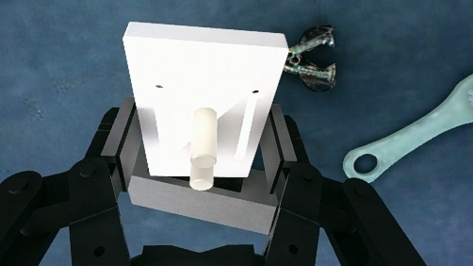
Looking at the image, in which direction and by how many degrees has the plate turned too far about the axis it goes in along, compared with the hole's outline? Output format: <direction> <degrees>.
counterclockwise 13

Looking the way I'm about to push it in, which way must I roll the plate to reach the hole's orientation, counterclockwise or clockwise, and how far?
Clockwise, 13°.

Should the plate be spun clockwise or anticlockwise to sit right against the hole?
clockwise

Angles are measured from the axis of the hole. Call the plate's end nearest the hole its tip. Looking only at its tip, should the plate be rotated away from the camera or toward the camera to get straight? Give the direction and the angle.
Toward the camera, 5°

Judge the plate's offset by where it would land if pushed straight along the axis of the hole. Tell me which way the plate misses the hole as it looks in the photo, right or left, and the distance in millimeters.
Right, 2 millimeters
